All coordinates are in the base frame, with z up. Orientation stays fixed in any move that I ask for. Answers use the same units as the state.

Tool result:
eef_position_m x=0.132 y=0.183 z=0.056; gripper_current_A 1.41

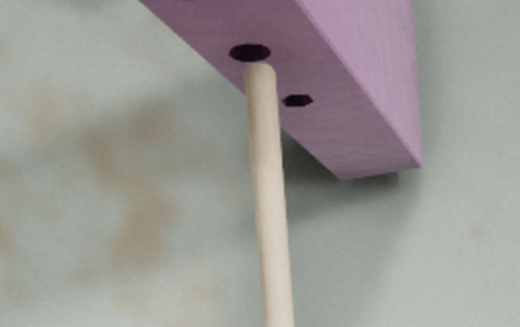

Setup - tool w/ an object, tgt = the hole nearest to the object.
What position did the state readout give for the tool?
x=0.132 y=0.183 z=0.056

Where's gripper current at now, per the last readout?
1.41 A
